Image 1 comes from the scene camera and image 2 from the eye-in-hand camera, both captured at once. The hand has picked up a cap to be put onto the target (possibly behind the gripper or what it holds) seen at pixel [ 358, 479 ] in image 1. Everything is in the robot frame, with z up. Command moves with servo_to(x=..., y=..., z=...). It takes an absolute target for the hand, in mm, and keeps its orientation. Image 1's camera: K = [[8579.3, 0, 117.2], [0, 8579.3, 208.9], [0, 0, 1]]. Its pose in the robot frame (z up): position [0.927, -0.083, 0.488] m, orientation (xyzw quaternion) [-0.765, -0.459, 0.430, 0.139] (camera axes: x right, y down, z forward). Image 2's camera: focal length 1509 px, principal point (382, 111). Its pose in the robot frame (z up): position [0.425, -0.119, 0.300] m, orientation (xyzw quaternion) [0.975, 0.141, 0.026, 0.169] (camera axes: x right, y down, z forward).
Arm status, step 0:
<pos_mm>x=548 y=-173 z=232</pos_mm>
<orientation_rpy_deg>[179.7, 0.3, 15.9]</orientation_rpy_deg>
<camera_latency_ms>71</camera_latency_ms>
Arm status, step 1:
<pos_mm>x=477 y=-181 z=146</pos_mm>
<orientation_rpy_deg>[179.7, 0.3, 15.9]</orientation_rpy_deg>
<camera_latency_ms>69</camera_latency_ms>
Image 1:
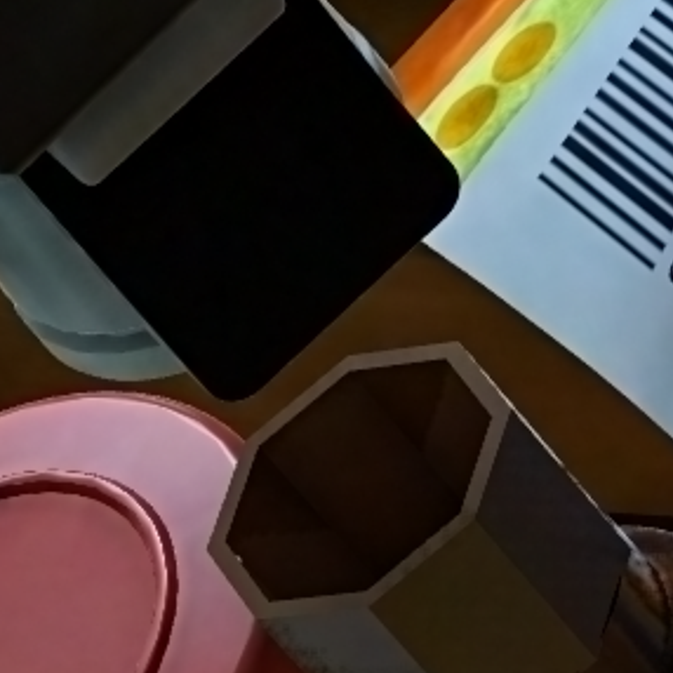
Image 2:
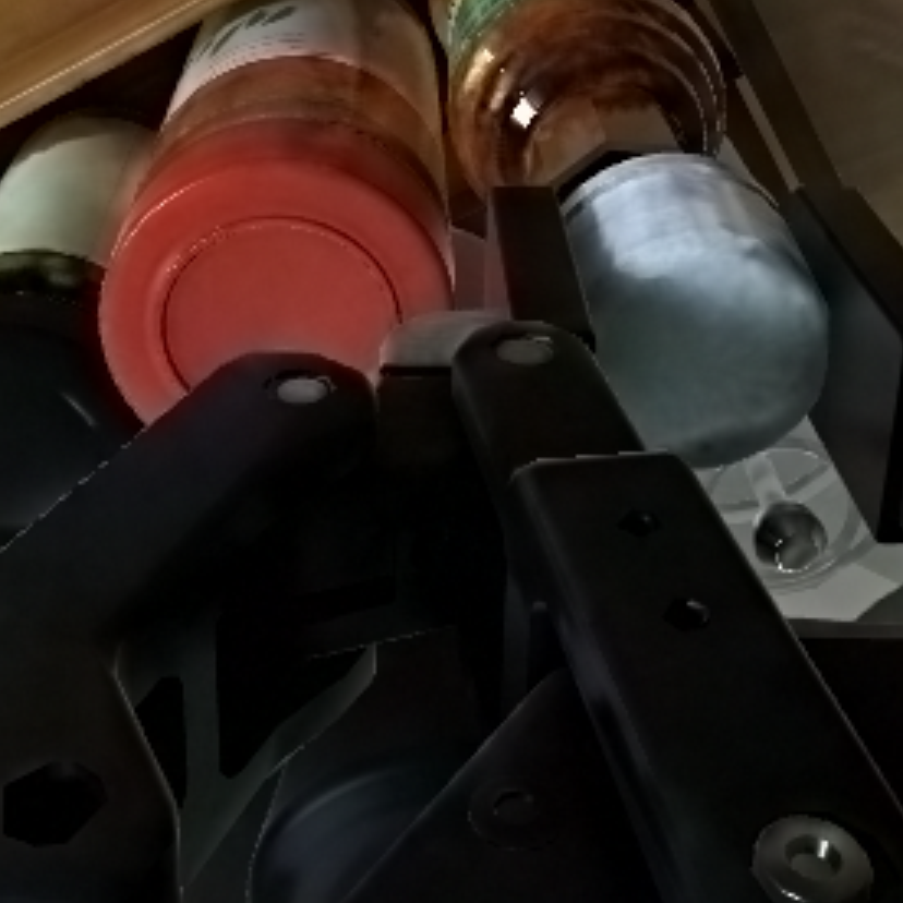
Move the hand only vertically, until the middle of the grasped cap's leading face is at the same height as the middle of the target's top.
servo_to(x=477, y=-181, z=121)

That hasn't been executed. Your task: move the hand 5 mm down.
servo_to(x=477, y=-181, z=141)

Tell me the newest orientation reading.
[179.7, 0.3, 15.9]
